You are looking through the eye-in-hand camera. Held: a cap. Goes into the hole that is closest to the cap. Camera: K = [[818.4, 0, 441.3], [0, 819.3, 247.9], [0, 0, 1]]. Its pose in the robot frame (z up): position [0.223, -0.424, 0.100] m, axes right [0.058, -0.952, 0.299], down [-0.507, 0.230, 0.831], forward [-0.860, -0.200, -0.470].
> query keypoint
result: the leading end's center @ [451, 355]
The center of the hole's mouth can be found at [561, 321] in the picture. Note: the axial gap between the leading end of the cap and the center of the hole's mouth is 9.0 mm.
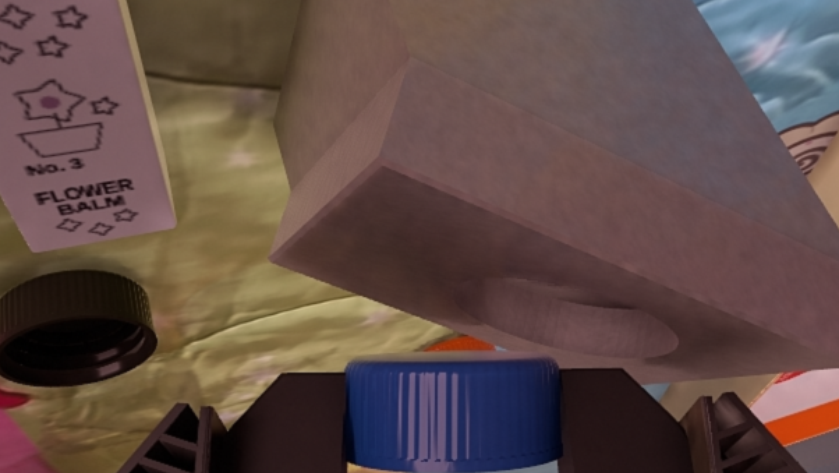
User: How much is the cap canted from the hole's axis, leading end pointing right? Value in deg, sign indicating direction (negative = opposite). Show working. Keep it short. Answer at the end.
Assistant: Leading end at [451, 355]
10 mm back along its center line: [452, 424]
If it were straight, that would be at [433, 421]
The difference has a component of 17.9 px right
At about 6.93 px/mm, that's 17.9 / 6.93 = 2.6 mm
Its back end leans asin(2.6 / 10) = 15° that way, so its leading end points left
=> -15

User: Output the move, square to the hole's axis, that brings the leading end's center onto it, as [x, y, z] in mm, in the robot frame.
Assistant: [0.3, -12.4, 7.7]

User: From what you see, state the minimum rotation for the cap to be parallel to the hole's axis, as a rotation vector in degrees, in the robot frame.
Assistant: [-15, 11, -10]

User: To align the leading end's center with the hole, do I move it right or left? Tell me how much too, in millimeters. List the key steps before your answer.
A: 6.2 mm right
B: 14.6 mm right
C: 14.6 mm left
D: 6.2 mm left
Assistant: Leading end at [451, 355], hole at [561, 321]
Gap along the axis ≈ 9.0 mm
Pushed straight in, it lands at [466, 297]
Its miss has a component of 98.2 px left
Scale that way ≈ 6.73 px/mm
Offset = 98.2 / 6.73 = 14.6 mm
=> B

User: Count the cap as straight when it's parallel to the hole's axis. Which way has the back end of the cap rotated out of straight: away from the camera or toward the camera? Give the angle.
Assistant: Away from the camera, 15°

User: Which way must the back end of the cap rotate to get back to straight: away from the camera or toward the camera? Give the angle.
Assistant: Toward the camera, 15°
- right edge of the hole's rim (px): [674, 349]
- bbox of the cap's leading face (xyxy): [345, 350, 557, 361]
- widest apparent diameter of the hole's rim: 231 px
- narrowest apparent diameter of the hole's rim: 63 px
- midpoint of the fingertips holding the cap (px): [452, 378]
